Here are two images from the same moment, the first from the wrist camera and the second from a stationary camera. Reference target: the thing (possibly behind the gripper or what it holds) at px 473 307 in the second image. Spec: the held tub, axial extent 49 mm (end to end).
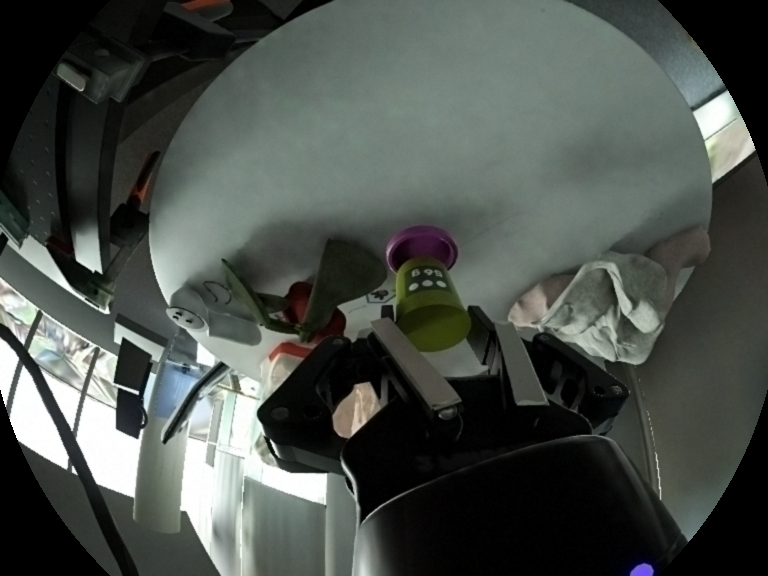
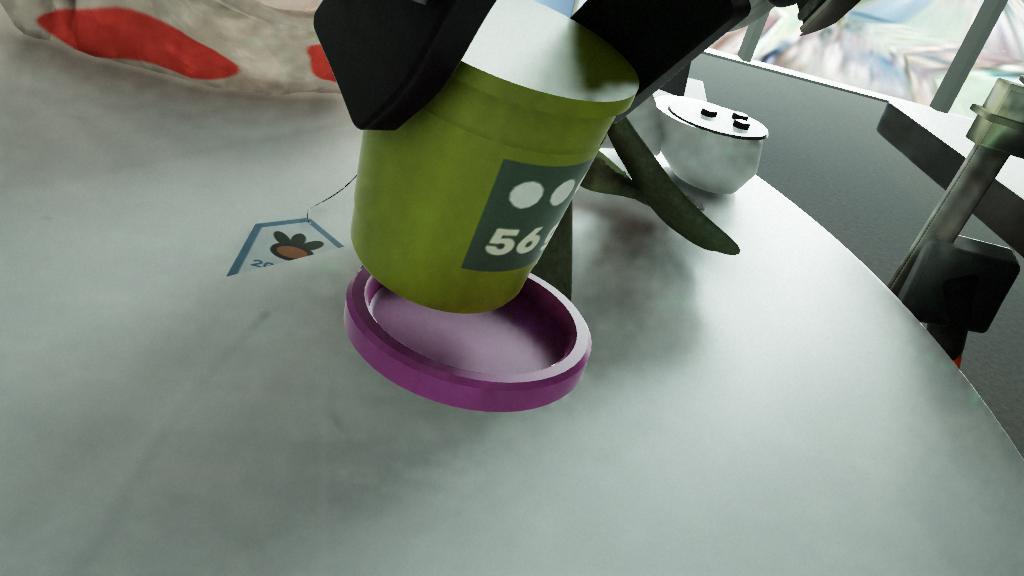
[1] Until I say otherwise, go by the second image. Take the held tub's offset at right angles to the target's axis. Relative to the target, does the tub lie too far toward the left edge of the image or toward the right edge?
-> It lies too far toward the left edge.

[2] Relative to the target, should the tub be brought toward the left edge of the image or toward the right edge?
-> It should be brought toward the right edge.

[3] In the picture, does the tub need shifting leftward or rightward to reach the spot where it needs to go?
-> It needs shifting rightward.

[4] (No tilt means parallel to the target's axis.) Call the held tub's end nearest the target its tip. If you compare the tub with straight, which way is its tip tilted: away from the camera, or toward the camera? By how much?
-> Away from the camera, 7 degrees

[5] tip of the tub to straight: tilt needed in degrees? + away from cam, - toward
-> -7°

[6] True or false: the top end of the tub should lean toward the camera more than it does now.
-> False

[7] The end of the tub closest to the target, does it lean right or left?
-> It leans left.

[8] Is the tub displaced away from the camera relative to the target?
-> Yes

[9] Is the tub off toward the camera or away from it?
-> away

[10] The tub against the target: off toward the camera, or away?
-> away
